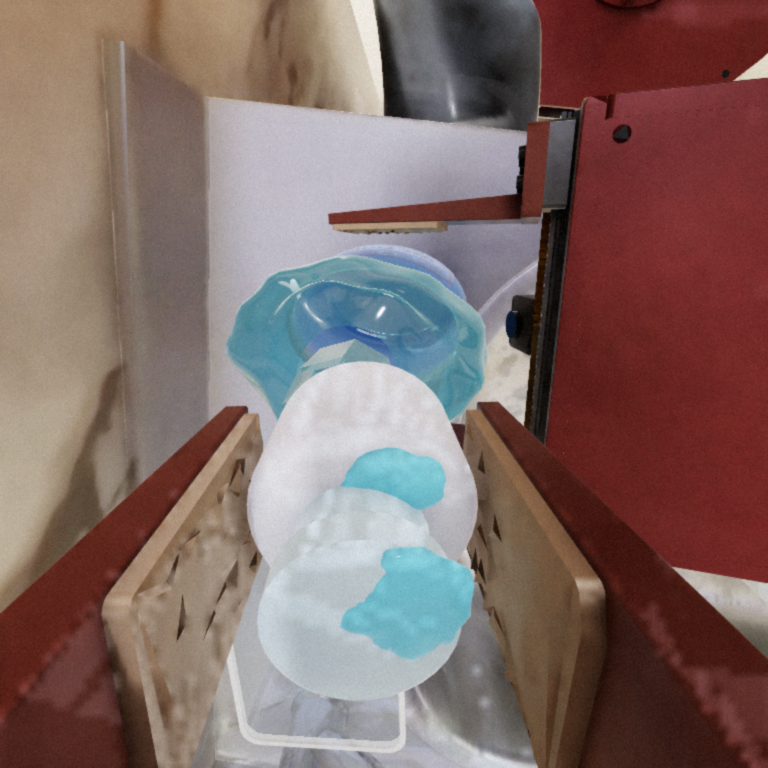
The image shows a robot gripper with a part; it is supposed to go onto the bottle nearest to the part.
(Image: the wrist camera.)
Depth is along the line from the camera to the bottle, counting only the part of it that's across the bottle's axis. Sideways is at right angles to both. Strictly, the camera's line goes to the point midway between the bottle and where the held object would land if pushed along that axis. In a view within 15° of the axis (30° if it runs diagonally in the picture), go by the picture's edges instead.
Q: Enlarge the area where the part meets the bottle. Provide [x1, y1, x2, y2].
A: [110, 250, 580, 720]
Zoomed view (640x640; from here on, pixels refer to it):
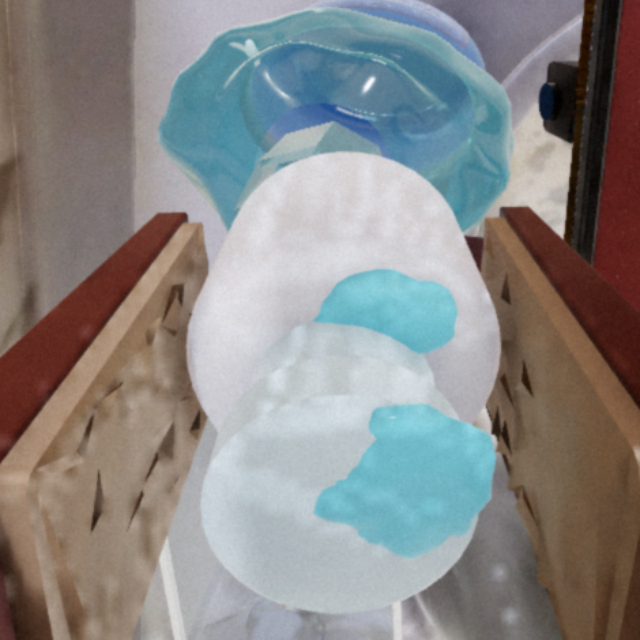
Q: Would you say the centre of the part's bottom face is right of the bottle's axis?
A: Yes
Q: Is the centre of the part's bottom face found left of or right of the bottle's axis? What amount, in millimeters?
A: Right, 7.6 mm
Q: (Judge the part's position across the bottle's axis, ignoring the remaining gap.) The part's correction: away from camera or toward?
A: Away from the camera.
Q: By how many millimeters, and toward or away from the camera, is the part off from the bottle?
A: 5.0 mm toward the camera.
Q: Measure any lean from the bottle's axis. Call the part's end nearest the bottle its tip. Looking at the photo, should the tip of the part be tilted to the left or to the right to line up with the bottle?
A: To the right.
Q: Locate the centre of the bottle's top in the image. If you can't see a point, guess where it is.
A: (309, 220)
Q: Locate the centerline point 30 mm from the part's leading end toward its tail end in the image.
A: (344, 430)
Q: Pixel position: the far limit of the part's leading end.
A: (306, 363)
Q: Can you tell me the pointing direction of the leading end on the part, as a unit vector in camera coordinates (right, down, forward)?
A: [-0.04, -0.31, 0.95]
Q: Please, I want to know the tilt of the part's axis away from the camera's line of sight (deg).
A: 26°
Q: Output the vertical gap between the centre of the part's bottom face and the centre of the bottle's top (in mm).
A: 21.0 mm
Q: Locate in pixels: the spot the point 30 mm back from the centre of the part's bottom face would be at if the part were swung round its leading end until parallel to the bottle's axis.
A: (300, 426)
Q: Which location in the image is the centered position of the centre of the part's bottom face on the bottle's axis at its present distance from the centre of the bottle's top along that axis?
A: (279, 277)
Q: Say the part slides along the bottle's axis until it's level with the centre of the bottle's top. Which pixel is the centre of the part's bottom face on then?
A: (362, 211)
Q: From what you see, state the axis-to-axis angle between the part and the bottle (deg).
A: 7°
